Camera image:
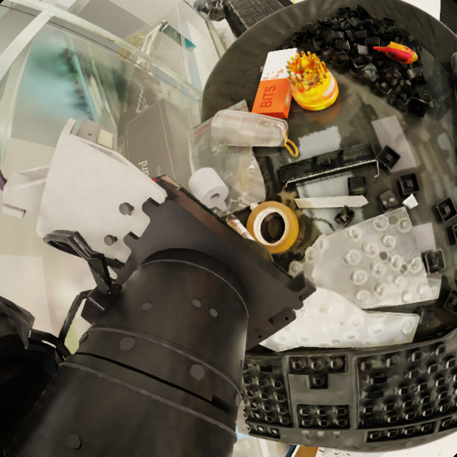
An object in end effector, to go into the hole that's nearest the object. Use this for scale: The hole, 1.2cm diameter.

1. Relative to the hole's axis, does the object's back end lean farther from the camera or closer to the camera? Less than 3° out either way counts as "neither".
neither

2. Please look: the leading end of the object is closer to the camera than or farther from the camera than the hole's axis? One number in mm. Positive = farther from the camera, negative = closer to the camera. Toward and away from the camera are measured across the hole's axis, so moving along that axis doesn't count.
7

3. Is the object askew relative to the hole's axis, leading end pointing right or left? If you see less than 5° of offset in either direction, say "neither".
neither

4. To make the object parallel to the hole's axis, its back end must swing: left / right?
left
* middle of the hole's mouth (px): (214, 197)
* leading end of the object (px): (229, 217)
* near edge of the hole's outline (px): (212, 194)
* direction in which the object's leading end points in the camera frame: [-0.55, -0.72, 0.42]
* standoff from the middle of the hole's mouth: 24 mm
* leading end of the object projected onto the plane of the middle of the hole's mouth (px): (217, 200)
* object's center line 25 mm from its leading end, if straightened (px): (243, 237)
